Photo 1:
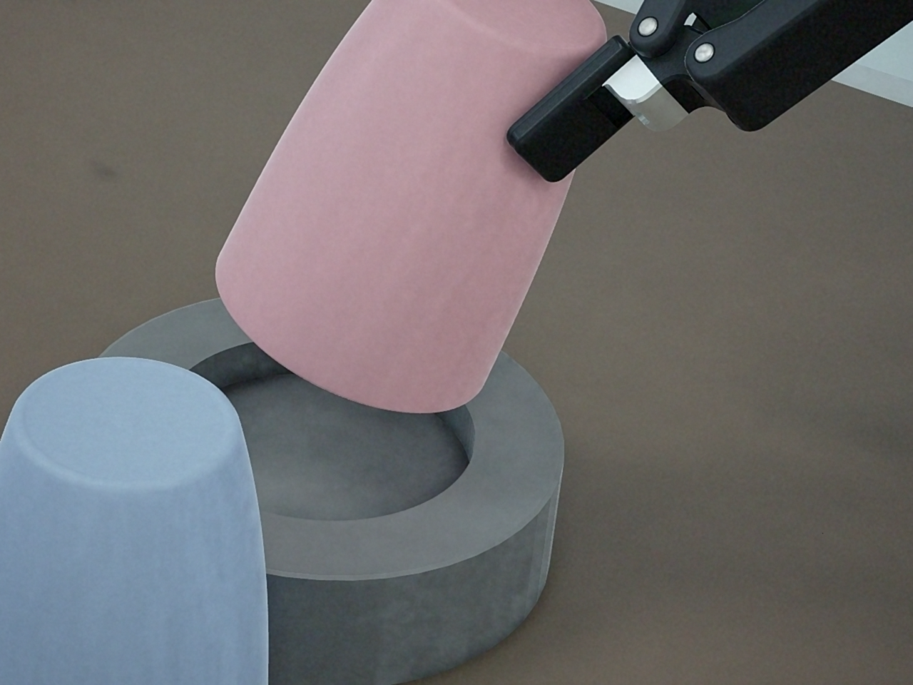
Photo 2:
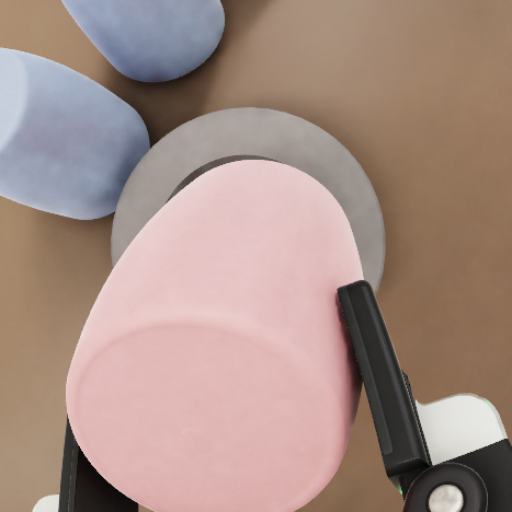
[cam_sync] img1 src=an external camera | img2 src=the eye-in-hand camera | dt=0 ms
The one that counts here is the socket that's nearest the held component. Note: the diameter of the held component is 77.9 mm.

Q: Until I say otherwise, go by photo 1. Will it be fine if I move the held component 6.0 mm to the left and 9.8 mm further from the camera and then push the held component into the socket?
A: No. That move goes the wrong way. Tilt the held component's tail end 18° to the left and 2° nearer to the camera, pivoting on its leading end. Shift the held component 6.0 mm to the left and 9.8 mm nearer to the camera. Then slide it straight in.
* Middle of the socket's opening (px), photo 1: [319, 425]
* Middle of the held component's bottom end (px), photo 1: [351, 320]
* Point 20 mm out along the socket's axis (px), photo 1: [324, 363]
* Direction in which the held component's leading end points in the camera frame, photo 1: [-0.40, 0.78, 0.49]
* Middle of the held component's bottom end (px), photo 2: [255, 259]
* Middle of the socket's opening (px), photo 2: [242, 243]
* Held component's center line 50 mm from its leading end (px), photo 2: [238, 313]
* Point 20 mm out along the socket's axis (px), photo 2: [236, 241]
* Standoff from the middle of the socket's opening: 28.0 mm
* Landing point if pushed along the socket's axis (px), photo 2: [262, 259]
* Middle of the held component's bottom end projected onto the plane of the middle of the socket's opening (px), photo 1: [343, 406]
